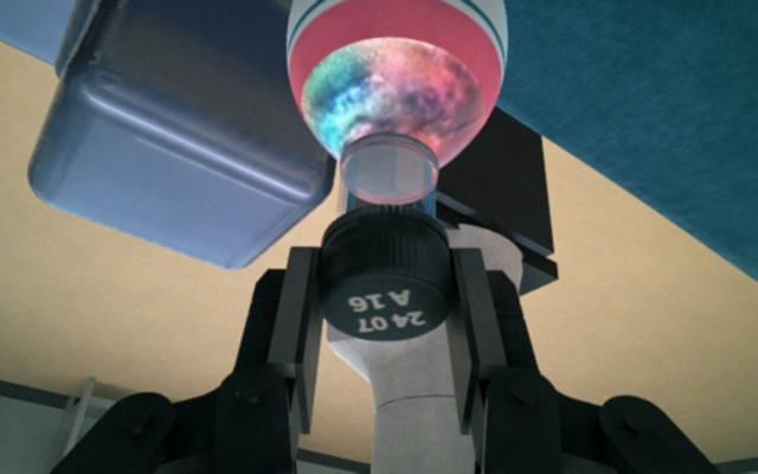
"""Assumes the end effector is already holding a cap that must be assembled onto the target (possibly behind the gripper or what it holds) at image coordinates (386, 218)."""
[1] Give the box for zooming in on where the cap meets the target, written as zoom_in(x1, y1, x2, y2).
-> zoom_in(260, 140, 490, 370)
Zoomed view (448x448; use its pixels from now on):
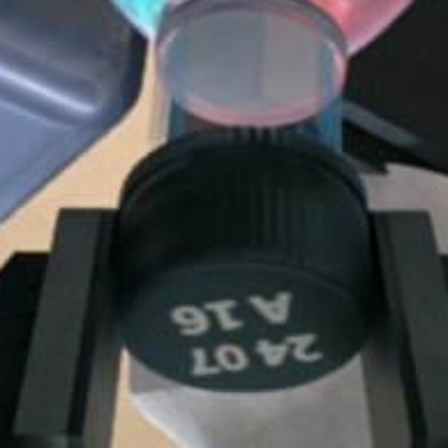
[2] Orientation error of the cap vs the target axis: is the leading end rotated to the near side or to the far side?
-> far side
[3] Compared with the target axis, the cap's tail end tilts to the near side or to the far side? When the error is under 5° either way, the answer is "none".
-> near side
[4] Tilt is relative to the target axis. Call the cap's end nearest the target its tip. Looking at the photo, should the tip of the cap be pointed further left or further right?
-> It should be pointed further right.
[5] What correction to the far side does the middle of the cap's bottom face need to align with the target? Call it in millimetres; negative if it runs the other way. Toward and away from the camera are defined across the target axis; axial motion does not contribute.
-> 3.3
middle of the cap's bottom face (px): (242, 207)
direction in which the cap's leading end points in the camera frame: [0.00, -0.78, 0.63]
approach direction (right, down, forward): [0.06, -0.84, 0.54]
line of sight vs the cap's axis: 51.8°
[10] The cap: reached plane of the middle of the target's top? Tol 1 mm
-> no
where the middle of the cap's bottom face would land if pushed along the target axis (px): (247, 138)
